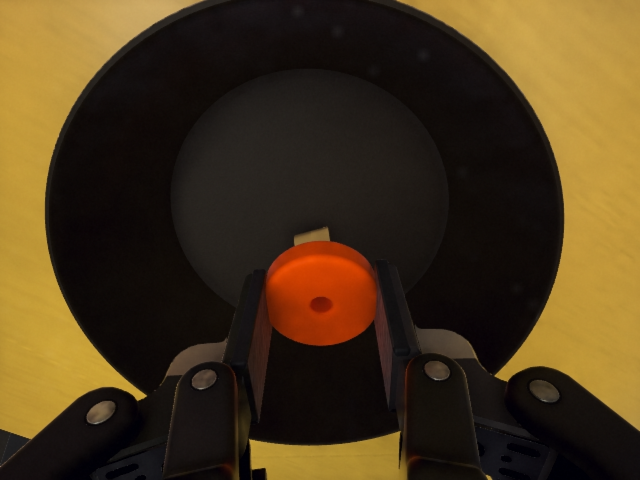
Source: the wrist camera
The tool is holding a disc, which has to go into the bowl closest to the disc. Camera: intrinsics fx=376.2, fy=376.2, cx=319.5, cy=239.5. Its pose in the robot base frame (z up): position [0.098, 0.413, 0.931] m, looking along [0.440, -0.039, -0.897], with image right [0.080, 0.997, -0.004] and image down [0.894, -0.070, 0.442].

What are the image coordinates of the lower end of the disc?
[320, 285]
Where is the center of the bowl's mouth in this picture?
[305, 282]
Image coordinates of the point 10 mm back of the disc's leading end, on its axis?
[321, 305]
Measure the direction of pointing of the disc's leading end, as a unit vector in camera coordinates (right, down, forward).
[-0.01, -0.52, 0.85]
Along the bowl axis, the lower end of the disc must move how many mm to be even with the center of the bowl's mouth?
3 mm
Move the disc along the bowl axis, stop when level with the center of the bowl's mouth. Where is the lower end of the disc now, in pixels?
[320, 280]
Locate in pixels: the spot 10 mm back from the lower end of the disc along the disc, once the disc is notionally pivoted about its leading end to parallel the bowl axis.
[320, 303]
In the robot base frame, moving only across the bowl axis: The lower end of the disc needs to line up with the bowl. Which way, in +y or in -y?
-y
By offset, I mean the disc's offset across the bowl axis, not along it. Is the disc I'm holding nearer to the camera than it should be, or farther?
It's nearer than it should be.
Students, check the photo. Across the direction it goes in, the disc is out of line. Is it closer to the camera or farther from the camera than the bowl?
Closer
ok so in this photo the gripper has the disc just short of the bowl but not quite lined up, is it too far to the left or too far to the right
too far to the right
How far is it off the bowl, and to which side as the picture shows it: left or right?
5 mm to the right
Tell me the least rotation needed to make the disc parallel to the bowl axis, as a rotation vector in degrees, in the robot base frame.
[0, -5, 0]
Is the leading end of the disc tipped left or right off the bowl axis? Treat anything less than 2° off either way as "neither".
neither
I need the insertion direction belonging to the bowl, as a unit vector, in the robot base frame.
[0.00, 0.00, -1.00]
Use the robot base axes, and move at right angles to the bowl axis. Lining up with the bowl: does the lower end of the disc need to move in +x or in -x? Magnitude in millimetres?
0 mm
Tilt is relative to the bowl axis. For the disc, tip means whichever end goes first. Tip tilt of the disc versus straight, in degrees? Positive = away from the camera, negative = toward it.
-5°
